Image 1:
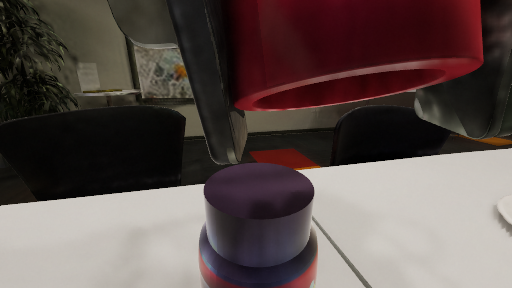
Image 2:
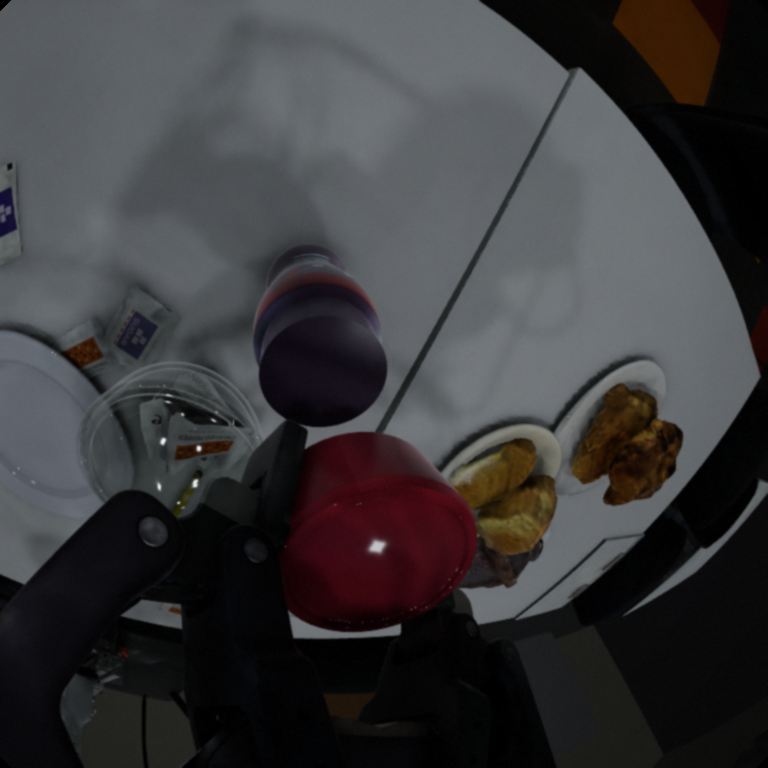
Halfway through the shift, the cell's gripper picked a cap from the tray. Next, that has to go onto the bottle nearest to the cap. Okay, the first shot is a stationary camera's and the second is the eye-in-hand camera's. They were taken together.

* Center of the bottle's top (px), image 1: (259, 184)
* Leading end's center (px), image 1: (334, 96)
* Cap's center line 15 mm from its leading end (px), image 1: (329, 36)
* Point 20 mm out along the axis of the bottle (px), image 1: (259, 134)
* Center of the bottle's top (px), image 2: (324, 376)
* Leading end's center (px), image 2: (355, 509)
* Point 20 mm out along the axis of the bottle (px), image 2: (331, 413)
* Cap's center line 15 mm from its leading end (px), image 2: (368, 541)
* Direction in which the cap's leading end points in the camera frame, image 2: [-0.30, -0.27, 0.92]
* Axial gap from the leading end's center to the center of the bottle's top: 0.0347 m
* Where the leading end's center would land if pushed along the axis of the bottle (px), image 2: (338, 434)
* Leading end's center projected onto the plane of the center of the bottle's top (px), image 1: (320, 212)
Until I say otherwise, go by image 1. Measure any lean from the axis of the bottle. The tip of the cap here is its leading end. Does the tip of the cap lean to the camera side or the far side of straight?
It leans to the camera side, by 13°.
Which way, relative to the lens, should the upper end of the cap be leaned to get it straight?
Toward the lens
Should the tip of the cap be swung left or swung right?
It should be swung left.
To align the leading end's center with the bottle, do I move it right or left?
Left
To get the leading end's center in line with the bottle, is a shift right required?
No
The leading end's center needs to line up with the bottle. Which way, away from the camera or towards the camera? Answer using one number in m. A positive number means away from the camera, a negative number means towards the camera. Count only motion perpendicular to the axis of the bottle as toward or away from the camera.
+0.0136
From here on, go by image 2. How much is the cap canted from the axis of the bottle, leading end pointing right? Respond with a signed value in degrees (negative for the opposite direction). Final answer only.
-5
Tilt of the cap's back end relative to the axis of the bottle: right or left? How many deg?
5 degrees right
